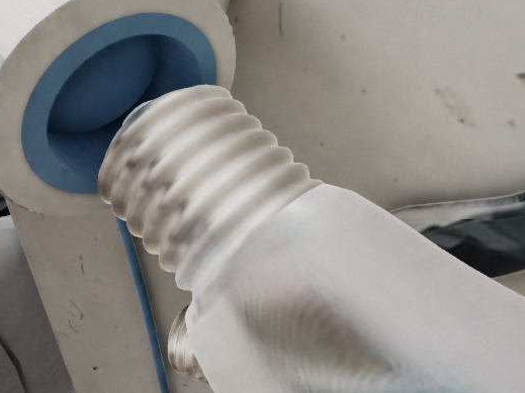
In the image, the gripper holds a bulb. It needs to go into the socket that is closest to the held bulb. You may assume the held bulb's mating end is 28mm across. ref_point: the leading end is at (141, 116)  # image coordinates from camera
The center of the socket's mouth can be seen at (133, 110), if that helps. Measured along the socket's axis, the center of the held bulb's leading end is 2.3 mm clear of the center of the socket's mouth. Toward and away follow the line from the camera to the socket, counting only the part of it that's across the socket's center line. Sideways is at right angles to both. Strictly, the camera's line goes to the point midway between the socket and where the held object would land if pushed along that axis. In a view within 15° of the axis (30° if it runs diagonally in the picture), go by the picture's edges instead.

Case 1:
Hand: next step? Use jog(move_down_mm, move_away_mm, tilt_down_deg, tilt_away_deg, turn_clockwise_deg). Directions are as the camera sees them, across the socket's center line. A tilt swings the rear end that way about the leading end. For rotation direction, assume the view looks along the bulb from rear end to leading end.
jog(0.3, 0.3, -3, -9, 0)
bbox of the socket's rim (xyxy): [46, 34, 201, 177]
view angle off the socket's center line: 50°
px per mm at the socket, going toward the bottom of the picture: 5.8
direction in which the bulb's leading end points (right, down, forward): [-0.70, -0.68, 0.23]
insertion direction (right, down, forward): [-0.72, -0.59, 0.38]
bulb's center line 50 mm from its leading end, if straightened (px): (362, 325)
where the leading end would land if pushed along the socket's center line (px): (133, 109)
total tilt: 10°
